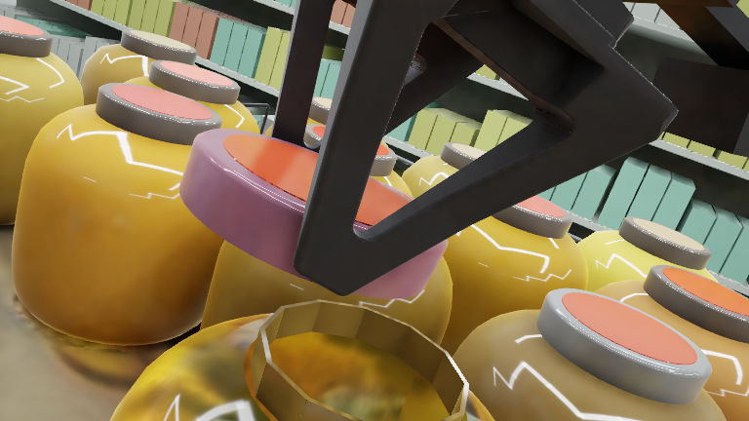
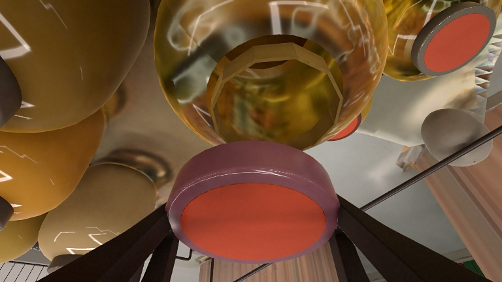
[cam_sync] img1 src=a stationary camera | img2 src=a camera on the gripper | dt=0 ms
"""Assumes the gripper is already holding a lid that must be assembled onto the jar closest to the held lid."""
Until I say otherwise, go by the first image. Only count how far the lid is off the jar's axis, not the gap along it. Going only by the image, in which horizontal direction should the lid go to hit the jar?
Rightward

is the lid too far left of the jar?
yes

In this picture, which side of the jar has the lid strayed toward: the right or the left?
It has strayed toward the left.

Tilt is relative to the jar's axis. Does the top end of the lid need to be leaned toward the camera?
Yes

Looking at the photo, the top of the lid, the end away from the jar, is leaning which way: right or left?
right

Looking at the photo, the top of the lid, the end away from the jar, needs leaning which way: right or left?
left

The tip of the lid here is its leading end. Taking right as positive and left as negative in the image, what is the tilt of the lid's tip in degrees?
-5.5°

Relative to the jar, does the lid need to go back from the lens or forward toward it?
Forward toward the lens, 4 mm.
